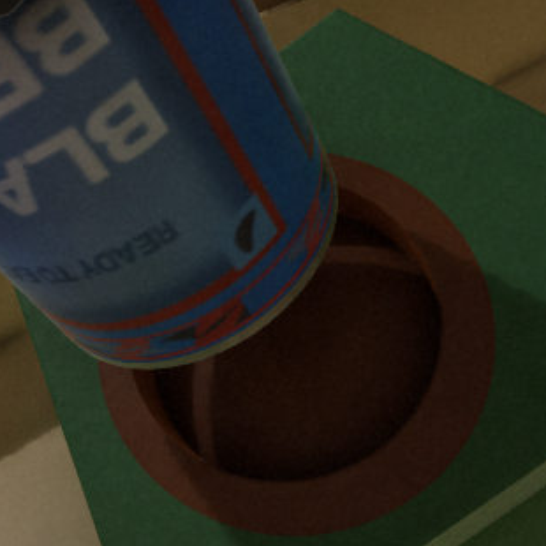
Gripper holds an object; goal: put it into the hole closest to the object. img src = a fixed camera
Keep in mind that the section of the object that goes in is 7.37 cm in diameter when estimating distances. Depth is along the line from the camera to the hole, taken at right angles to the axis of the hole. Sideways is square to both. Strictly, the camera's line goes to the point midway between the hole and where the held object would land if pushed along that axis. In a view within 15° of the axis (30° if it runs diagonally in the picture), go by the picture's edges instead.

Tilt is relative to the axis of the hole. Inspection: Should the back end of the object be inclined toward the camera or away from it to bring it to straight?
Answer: The back end should be inclined 10.3° toward the camera.
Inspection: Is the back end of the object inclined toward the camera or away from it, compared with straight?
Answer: The back end is inclined 10.3° away from the camera.
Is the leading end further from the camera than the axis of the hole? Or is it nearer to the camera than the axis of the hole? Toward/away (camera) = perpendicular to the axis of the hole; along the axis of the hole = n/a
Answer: further
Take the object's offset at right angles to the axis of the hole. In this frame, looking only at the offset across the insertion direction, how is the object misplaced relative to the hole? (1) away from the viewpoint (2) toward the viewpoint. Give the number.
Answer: 1
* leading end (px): [180, 225]
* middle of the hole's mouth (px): [262, 306]
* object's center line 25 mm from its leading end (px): [129, 154]
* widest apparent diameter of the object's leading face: 312 px
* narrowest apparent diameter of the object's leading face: 213 px
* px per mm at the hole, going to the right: 4.1
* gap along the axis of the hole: 22.5 mm
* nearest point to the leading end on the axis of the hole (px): [231, 263]
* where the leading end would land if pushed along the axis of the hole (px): [214, 268]
